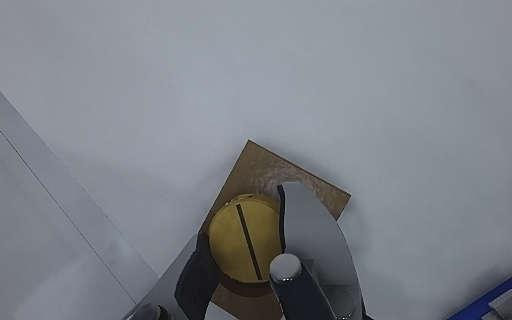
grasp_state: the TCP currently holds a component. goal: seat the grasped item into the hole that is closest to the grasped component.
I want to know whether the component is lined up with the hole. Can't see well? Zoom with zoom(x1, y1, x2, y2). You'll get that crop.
zoom(140, 80, 380, 320)
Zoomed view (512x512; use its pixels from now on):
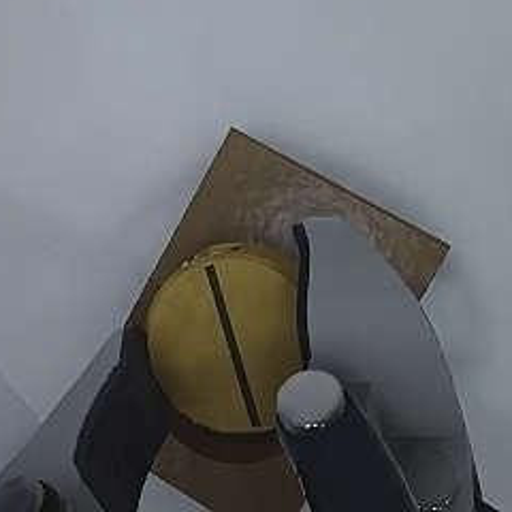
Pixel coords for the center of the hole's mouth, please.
[233, 377]
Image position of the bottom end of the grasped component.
[242, 320]
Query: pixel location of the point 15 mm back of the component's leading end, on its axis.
[233, 344]
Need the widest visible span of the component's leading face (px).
164 px
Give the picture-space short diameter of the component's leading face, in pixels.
156 px
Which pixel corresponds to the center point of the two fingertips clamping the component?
[233, 316]
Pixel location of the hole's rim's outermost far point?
[204, 457]
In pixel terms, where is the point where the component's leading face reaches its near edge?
[269, 245]
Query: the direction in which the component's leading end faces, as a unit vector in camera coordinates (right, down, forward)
[0.12, -0.04, 0.99]
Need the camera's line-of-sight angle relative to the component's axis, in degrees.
21 degrees
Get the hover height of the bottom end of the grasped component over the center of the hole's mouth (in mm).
8.7 mm
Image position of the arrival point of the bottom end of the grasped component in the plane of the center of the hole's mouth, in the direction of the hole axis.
[246, 310]
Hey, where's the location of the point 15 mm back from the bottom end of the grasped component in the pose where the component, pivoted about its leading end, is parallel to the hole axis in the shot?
[234, 340]
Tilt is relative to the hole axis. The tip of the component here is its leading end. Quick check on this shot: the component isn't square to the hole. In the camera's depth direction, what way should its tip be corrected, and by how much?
Away from the camera, 3°
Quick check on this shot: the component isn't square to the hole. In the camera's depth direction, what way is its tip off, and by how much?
Toward the camera, 3°
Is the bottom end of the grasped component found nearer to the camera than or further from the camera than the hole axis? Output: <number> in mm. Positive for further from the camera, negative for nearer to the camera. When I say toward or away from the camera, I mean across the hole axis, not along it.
-17.7
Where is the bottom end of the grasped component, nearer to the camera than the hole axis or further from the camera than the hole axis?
nearer
